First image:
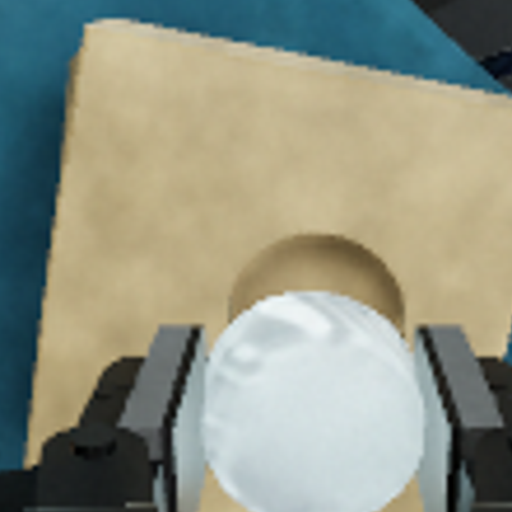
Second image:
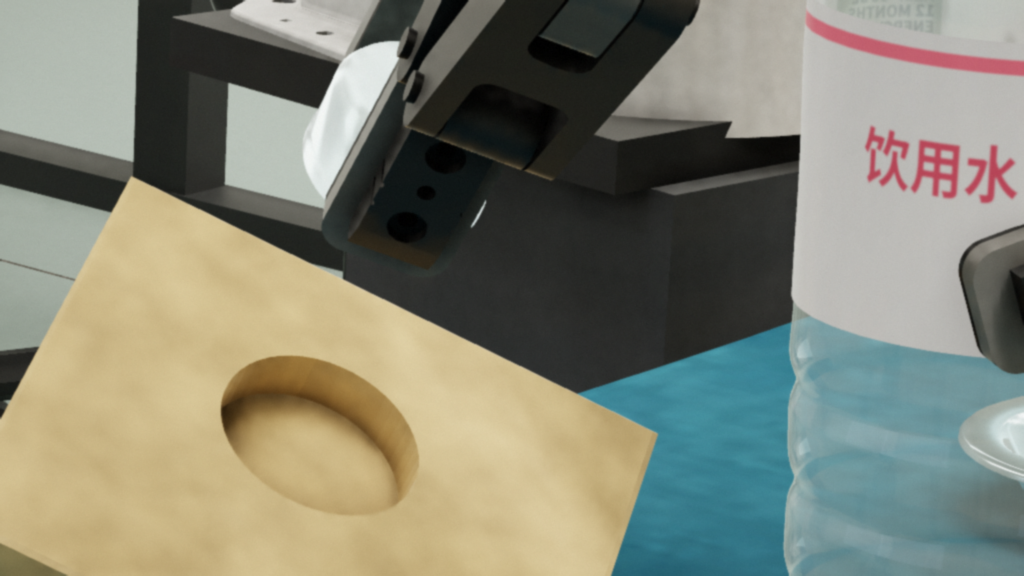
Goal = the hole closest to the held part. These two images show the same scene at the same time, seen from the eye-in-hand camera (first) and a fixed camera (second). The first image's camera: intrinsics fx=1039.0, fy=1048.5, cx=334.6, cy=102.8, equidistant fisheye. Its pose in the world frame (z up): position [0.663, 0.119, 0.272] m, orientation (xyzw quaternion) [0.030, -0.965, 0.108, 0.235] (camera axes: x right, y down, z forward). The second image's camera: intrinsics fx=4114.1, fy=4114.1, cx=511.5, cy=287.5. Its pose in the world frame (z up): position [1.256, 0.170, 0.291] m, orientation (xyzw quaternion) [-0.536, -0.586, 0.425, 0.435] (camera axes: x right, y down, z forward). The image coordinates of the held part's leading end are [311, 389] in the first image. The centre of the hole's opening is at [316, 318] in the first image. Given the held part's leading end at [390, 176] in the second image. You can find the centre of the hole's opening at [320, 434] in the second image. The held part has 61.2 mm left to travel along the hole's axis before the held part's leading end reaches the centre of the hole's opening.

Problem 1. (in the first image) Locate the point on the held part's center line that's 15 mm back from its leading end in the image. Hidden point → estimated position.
[310, 432]
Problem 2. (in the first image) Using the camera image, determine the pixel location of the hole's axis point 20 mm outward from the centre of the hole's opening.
[316, 353]
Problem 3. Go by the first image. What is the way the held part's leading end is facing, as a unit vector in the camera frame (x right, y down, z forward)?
[-0.02, -0.14, 0.99]
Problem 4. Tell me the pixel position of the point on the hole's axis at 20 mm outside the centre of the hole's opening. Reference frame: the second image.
[361, 358]
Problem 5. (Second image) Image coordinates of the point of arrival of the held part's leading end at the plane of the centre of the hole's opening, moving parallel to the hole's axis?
[265, 420]
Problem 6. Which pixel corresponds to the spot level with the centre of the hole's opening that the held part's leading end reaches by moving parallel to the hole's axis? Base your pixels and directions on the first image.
[310, 271]
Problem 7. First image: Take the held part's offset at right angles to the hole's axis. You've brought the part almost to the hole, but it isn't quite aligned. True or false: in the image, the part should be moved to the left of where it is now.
False
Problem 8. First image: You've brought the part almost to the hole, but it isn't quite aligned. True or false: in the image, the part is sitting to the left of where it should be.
True
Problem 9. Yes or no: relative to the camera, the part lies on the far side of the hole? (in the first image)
No
